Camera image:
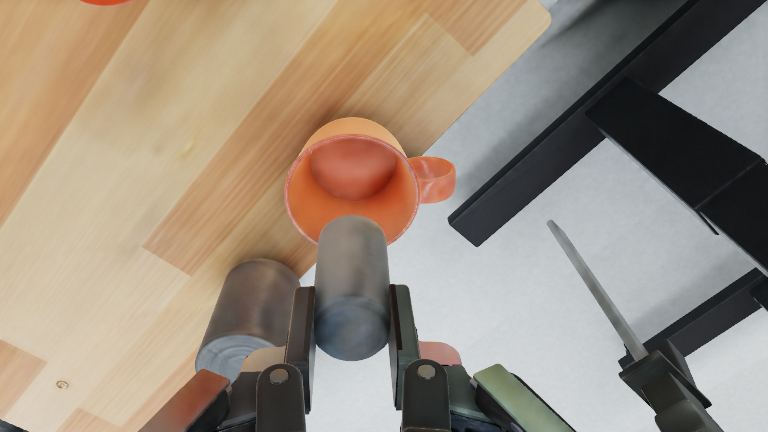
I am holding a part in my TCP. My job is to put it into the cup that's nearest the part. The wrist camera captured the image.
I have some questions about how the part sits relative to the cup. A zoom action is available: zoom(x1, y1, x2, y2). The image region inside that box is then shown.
zoom(180, 50, 520, 390)
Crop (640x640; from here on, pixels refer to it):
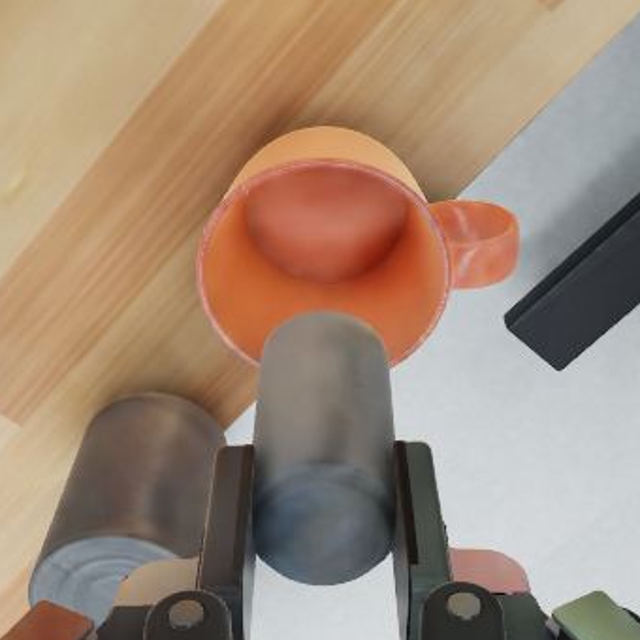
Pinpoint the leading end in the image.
(324, 363)
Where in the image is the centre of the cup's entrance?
(324, 279)
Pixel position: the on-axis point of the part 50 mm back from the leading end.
(323, 518)
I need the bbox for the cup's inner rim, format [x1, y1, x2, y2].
[205, 167, 442, 378]
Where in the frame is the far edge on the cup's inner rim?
(322, 379)
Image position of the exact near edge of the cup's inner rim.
(326, 166)
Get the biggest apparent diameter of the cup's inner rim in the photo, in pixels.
238 px
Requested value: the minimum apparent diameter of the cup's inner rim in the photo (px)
211 px
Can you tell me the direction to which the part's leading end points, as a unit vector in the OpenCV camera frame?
[-0.05, -0.51, 0.86]
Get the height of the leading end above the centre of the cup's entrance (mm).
16.2 mm
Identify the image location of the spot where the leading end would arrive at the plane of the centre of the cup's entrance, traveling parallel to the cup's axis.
(325, 326)
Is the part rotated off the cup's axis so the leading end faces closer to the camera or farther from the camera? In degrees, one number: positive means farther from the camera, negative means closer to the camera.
-1
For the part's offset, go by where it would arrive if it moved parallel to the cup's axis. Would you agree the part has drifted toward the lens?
No
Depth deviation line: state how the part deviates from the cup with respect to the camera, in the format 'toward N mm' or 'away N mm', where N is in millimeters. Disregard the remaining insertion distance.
away 12.4 mm
